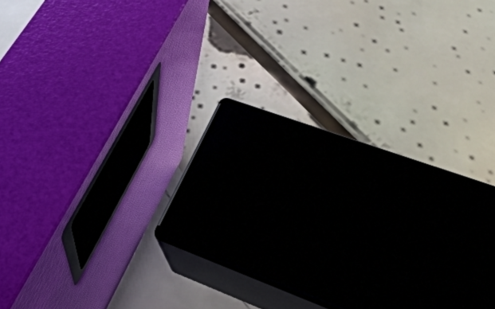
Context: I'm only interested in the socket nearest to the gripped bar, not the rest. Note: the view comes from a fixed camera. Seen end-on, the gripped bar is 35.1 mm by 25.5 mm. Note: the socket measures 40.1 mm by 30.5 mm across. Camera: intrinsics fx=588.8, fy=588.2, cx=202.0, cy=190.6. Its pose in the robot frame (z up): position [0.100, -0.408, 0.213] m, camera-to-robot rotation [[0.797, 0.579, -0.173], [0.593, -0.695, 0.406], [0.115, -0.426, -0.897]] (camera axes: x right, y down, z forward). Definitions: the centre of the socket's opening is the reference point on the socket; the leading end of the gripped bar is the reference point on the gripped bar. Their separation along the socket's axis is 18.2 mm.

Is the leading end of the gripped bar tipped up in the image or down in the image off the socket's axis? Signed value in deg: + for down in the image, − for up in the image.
2.1
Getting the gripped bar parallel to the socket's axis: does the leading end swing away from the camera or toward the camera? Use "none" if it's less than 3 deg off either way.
toward
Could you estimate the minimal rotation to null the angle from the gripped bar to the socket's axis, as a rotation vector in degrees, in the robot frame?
[-3, 10, 2]
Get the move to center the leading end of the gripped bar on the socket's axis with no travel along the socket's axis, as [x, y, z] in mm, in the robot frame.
[0.6, -2.2, -7.4]
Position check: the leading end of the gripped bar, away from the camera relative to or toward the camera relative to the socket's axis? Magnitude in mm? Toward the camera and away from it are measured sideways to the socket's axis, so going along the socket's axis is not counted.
toward, 5.7 mm
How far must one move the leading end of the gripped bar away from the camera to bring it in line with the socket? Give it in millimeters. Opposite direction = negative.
5.7
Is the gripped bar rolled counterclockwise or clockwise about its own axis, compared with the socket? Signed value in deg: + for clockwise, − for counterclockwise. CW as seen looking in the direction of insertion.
-5.9
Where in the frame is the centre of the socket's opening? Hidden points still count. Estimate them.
[116, 177]
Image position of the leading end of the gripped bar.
[193, 186]
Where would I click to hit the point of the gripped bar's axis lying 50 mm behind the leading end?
[414, 269]
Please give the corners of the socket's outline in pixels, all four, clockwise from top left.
[154, 77], [149, 143], [81, 271], [70, 224]
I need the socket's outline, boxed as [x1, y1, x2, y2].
[70, 77, 154, 271]
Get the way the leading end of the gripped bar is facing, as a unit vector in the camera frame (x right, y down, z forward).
[-0.91, -0.34, 0.24]
